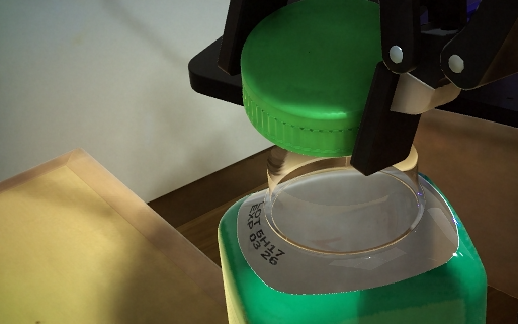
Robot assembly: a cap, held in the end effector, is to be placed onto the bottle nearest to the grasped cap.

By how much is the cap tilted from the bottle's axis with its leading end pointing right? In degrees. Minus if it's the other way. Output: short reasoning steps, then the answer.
Leading end at [332, 91]
10 mm back along its center line: [331, 69]
If it were straight, that would be at [331, 65]
The difference has a component of 0.2 px right
At about 3.1 px/mm, that's 0.2 / 3.1 = 0.1 mm
Its top leans asin(0.1 / 10) = 1° that way, so its leading end points left
Answer: -1
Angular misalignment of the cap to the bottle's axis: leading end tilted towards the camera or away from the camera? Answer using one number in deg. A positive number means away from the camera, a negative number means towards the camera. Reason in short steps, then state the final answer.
If it were straight, the cap would be seen about 58° from end-on
It's seen about 46° from end-on
Its top leans 58 - 46 = 12° towards the camera, so its leading end points away from the camera
Answer: 12
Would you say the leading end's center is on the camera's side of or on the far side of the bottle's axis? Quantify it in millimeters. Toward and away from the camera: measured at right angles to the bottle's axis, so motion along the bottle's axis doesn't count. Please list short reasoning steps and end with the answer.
Leading end at [332, 91], bottle at [344, 198]
Gap along the axis ≈ 43.2 mm
Pushed straight on, it lands at [337, 196]
Its miss has a component of 2.2 px away from the camera
Scale that way ≈ 1.72 px/mm
Offset = 2.2 / 1.72 = 1.3 mm
Answer: far side, 1.3 mm
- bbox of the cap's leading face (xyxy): [243, 32, 423, 157]
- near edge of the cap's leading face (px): [335, 157]
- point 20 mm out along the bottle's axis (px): [341, 151]
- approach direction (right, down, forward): [0.08, 0.82, 0.57]
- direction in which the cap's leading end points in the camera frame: [0.08, 0.68, 0.73]
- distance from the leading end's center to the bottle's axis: 2.5 mm
